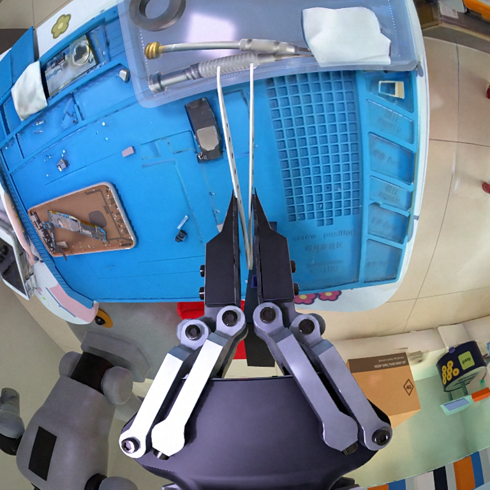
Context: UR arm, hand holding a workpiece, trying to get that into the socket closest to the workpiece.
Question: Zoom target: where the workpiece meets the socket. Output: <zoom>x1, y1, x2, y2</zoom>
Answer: <zoom>220, 210, 320, 310</zoom>
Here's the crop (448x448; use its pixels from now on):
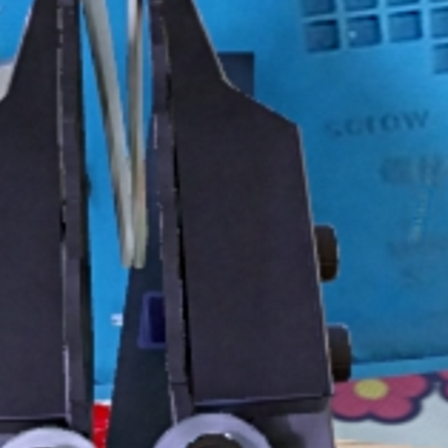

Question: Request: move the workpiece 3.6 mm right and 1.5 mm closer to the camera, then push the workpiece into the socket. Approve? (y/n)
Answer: Yes. It's already straight, so go ahead.

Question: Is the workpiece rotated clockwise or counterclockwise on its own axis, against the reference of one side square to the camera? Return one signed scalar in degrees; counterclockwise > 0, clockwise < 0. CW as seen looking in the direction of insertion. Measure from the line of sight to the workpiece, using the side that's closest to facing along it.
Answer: -7

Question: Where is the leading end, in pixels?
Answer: (134, 250)

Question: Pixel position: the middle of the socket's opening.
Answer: (165, 319)

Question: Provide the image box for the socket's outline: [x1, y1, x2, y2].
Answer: [142, 297, 187, 343]

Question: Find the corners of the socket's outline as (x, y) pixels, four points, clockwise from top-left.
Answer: (147, 297), (187, 297), (184, 343), (142, 343)

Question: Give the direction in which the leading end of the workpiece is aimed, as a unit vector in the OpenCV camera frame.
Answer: [0.07, 0.83, 0.56]

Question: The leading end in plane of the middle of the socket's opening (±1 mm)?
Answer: No

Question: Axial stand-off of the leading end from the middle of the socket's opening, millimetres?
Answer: 11.7 mm

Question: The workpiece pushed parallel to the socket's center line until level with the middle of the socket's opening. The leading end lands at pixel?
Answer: (139, 314)

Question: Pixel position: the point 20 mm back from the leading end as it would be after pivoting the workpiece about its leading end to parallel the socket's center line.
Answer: (125, 126)

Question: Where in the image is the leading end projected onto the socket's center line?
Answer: (162, 255)

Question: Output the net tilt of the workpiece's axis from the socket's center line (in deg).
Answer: 1
